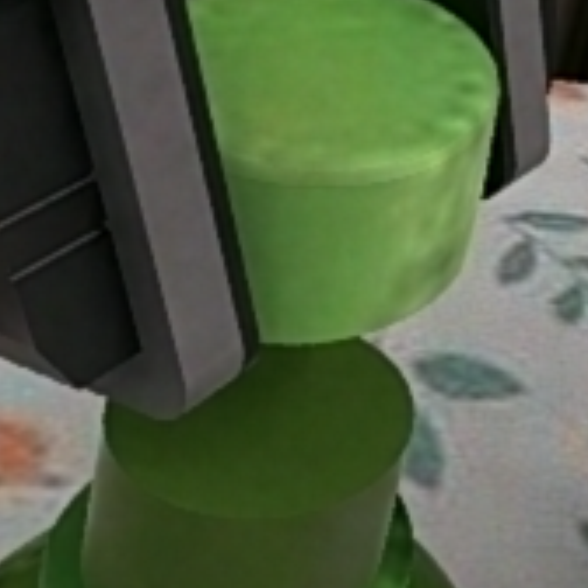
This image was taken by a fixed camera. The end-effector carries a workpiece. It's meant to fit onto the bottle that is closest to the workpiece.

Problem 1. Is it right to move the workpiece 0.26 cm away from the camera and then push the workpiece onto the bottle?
Not yet. That move goes the wrong way. Swing the workpiece's back end 3° right and 5° away from the camera, pivoting on its bottom. Move the workpiece 0.26 cm towards the camera. Then push it straight on.

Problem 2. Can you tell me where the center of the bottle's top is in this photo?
(266, 408)

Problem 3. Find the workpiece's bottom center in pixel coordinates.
(300, 223)

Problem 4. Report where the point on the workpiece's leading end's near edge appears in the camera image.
(276, 346)

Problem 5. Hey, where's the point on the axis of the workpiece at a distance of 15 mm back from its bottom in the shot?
(318, 87)

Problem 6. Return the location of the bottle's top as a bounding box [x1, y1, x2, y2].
[102, 313, 415, 519]

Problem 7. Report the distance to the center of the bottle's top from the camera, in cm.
14.9 cm

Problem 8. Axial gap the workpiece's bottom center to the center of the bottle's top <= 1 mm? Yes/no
no

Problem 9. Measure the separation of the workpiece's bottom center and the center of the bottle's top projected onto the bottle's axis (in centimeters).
1.91 cm

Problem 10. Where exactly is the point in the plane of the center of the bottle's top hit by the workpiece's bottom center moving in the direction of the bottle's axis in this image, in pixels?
(267, 389)
